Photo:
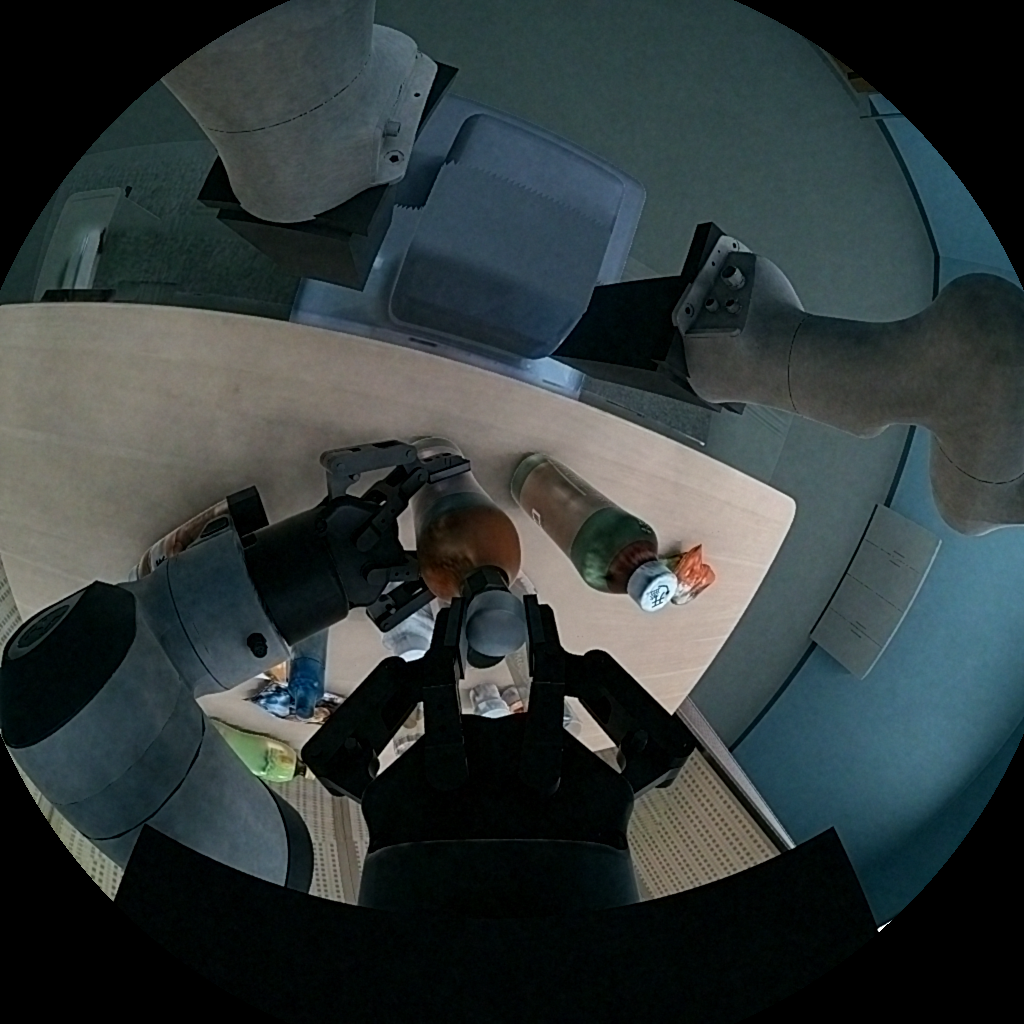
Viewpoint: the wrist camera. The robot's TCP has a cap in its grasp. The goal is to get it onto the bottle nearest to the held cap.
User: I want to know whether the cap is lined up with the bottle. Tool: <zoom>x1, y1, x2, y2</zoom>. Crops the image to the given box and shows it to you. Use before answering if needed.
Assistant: <zoom>460, 560, 560, 660</zoom>
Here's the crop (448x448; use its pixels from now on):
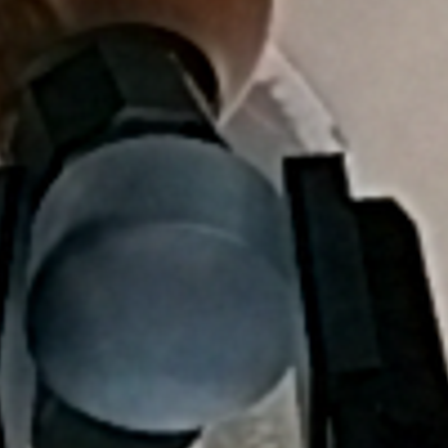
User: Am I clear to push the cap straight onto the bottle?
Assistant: Not yet. Swing the cap's tail end 15° right and 8° away from the camera, pivoting on its leading end. Shift the cap 4.5 mm toward the camera. Then guide it straight on.
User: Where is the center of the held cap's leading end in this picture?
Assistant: (163, 238)
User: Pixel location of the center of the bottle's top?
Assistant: (138, 191)
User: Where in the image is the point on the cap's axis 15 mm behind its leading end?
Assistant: (163, 324)
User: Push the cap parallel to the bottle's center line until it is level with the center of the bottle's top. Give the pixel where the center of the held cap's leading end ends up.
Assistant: (152, 216)
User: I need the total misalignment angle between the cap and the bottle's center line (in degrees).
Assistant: 17°
